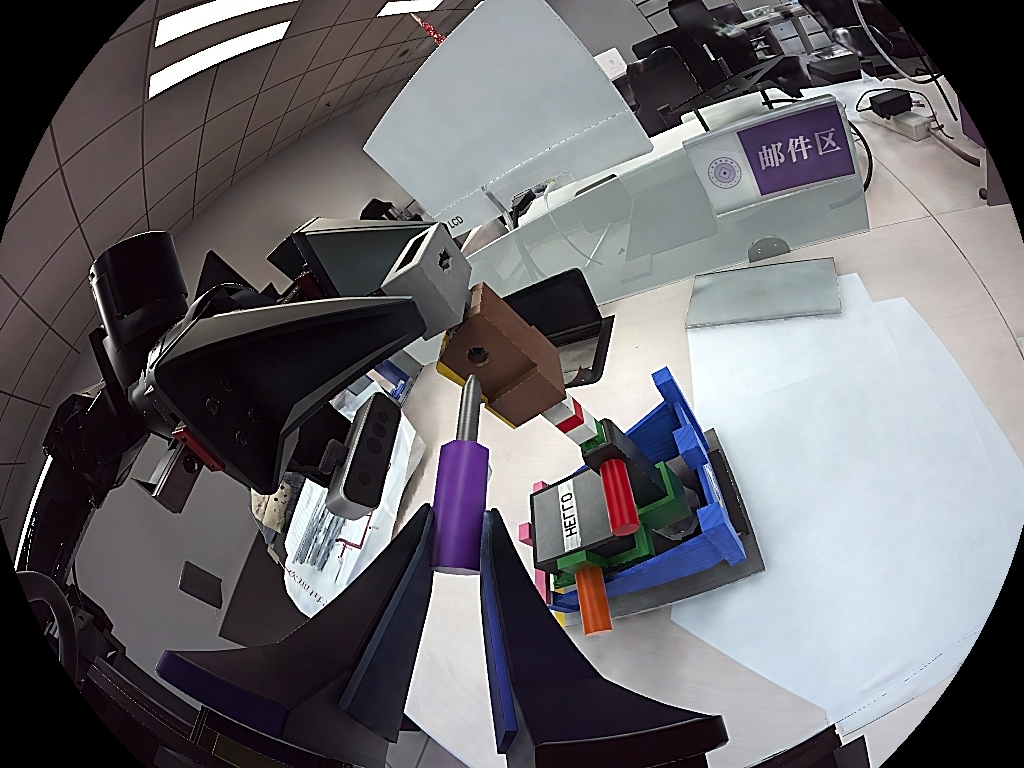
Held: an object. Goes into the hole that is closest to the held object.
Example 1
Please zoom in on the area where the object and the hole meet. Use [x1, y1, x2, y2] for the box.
[400, 290, 550, 440]
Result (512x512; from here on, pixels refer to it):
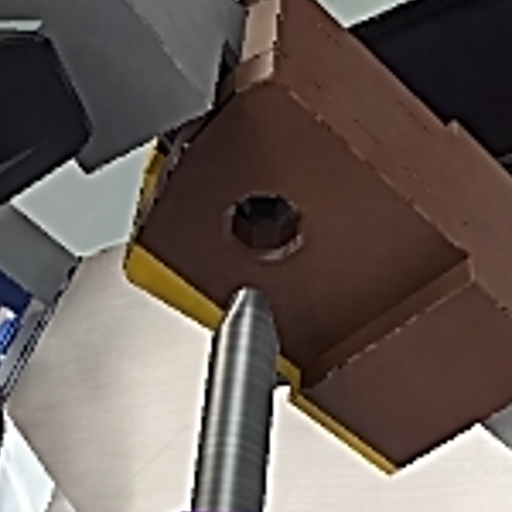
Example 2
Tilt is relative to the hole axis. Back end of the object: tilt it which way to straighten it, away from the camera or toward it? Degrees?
Toward the camera, 10°
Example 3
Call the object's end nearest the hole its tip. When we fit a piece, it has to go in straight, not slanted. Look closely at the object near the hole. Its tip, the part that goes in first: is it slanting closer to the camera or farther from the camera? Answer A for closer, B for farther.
A
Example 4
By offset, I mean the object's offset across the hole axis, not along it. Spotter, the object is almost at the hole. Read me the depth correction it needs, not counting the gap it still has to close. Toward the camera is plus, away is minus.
+4 mm
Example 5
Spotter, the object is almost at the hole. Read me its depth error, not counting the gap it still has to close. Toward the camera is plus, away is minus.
-4 mm
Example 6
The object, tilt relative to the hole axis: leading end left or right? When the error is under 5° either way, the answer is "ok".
ok
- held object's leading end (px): (250, 297)
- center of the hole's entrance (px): (264, 227)
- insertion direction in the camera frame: [-0.02, -0.67, 0.74]
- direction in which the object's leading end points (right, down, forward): [0.02, -0.79, 0.61]
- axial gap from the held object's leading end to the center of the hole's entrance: 7 mm
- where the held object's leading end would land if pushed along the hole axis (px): (254, 258)
